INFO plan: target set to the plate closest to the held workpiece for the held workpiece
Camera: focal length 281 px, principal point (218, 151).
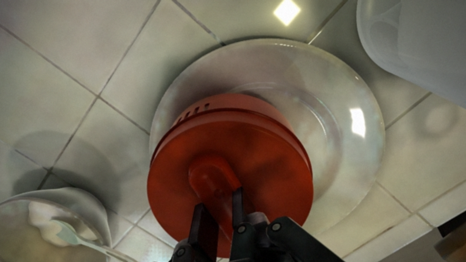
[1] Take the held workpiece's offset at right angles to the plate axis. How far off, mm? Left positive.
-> 27.4 mm

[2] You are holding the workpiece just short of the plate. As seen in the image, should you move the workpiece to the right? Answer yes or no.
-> Yes

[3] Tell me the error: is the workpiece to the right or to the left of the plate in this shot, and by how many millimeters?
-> To the left, 27.4 millimeters

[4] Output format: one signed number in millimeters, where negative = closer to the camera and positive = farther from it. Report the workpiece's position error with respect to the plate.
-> -10.3

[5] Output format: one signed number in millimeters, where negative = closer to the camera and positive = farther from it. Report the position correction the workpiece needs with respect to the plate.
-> 10.3
